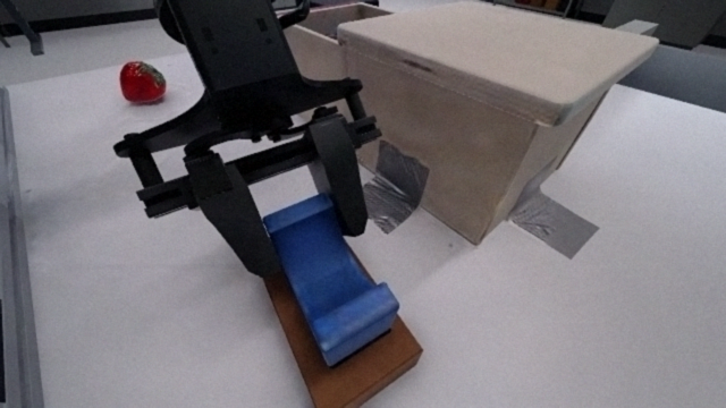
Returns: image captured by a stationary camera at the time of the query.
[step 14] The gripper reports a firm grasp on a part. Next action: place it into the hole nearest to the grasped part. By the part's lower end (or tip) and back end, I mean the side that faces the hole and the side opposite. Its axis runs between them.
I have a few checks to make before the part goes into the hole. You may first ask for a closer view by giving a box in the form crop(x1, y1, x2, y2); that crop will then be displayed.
crop(190, 128, 470, 408)
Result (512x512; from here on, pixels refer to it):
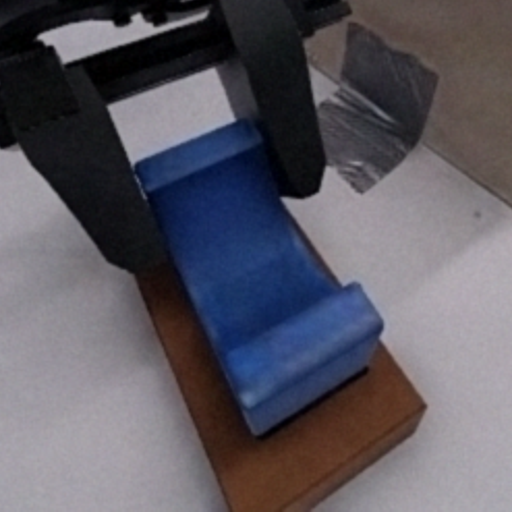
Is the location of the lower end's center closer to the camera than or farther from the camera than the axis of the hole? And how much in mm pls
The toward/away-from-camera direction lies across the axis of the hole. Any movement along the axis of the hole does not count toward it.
2.3 mm closer
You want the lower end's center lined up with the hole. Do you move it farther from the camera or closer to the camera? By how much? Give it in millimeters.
2.3 mm farther
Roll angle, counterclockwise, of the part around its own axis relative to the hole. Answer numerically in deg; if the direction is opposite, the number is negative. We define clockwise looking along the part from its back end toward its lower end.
-1
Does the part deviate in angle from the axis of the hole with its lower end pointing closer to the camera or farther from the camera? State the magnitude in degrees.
7 degrees farther
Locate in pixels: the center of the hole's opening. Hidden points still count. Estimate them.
(258, 301)
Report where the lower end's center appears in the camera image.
(254, 287)
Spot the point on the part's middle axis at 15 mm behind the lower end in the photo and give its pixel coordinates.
(250, 262)
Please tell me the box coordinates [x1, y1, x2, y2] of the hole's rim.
[164, 201, 371, 443]
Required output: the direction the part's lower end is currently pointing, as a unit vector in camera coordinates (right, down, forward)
[-0.04, 0.61, 0.79]
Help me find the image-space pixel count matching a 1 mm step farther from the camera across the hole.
3.4
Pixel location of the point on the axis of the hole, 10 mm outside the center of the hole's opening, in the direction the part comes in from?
(256, 282)
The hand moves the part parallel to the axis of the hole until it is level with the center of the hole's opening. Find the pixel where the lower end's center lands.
(257, 309)
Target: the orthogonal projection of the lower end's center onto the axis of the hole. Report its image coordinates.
(256, 279)
